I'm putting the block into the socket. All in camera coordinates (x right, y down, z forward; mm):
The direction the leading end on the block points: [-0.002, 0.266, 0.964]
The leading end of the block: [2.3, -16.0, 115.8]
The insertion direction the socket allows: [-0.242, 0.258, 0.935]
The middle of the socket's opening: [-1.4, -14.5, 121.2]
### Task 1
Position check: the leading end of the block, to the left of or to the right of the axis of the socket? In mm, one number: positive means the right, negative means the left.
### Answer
2.3

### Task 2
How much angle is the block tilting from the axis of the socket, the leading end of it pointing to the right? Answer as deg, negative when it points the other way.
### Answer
14

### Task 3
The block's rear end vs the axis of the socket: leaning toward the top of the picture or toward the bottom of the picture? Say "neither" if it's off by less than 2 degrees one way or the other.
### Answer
neither
